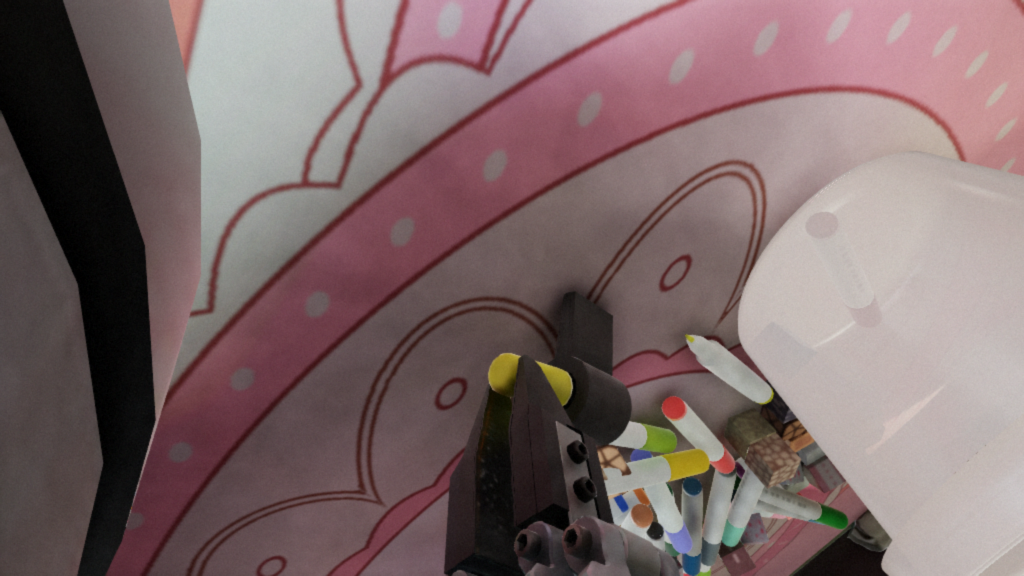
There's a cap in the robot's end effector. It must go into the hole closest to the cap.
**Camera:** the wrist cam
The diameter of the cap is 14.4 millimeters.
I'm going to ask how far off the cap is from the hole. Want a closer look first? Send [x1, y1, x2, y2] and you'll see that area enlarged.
[460, 320, 620, 480]
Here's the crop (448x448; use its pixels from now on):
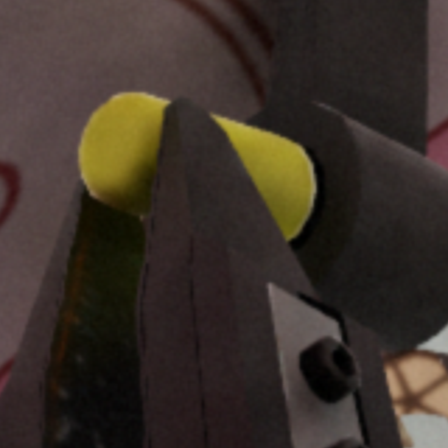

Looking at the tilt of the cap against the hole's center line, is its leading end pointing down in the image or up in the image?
up

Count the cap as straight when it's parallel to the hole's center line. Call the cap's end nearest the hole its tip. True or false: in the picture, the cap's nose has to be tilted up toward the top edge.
False

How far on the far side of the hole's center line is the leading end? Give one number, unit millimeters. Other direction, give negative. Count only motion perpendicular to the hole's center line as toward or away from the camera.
-4.4
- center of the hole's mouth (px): (276, 199)
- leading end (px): (272, 192)
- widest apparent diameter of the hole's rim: 126 px
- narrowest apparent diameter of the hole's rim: 90 px
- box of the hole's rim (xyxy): [229, 140, 326, 261]
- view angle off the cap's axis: 42°
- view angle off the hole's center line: 43°
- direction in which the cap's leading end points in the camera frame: [0.71, 0.32, 0.63]
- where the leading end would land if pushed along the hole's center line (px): (301, 204)
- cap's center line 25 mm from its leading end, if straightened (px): (136, 133)
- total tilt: 5°
